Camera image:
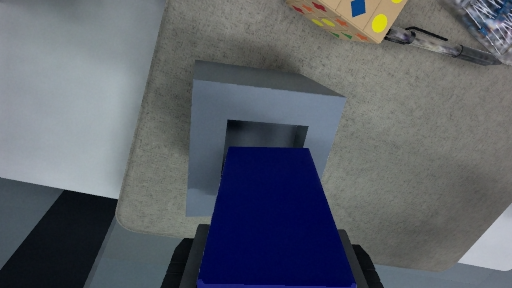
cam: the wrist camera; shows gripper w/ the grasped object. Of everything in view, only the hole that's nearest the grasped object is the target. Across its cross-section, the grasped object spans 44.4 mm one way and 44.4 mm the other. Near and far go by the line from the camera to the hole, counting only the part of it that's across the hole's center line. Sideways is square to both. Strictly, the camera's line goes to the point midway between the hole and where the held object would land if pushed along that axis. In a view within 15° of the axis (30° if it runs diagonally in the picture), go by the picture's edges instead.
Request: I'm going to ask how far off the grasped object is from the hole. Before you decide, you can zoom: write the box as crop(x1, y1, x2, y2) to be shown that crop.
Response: crop(170, 48, 410, 288)
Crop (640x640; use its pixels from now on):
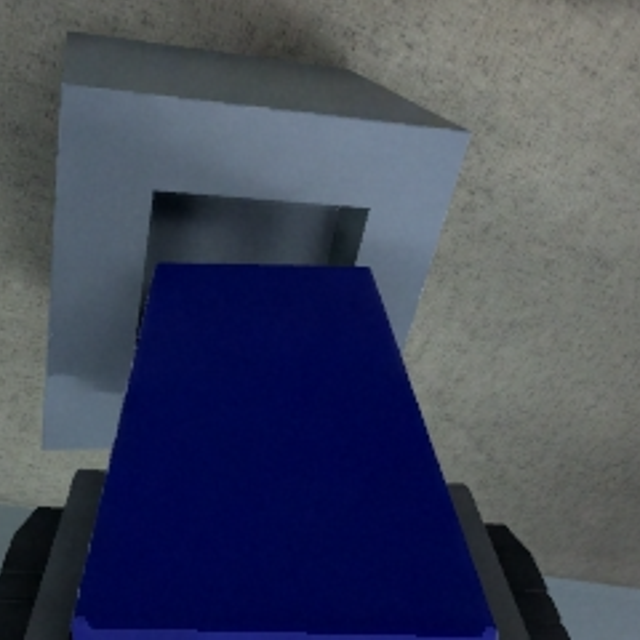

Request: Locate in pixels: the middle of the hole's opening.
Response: [247, 298]

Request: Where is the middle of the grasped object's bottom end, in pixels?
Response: [259, 350]

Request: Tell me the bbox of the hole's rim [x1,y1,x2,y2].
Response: [129, 189, 370, 387]

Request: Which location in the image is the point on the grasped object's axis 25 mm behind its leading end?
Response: [262, 430]

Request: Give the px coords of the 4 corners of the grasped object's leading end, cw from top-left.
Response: [154, 259], [372, 264], [350, 429], [161, 425]

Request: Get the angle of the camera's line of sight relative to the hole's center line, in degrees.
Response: 32

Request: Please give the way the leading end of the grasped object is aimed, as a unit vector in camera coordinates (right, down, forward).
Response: [0.02, -0.47, 0.88]

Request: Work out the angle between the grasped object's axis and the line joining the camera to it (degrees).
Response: 36

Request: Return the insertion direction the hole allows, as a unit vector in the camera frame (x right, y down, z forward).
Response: [-0.20, -0.43, 0.88]

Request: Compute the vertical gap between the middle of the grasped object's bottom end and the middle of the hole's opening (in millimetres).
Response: 12.2

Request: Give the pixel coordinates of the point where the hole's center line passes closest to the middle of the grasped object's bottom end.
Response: [259, 326]

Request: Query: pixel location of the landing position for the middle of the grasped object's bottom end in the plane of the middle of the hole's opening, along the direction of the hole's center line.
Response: [247, 321]

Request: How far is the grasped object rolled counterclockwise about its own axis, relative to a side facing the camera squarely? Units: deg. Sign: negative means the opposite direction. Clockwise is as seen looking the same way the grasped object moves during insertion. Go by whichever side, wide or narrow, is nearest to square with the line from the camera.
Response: -4

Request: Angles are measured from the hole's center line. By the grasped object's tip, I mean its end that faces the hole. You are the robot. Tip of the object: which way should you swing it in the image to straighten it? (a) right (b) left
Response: b

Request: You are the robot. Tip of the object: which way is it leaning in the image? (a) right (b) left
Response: a

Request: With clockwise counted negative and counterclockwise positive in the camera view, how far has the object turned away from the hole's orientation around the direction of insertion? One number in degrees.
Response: +9°

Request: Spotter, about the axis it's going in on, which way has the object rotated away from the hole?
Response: Counterclockwise

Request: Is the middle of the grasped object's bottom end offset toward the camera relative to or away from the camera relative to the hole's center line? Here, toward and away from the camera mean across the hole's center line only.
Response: away

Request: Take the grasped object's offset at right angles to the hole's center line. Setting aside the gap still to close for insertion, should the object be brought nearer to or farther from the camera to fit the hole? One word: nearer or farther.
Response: nearer
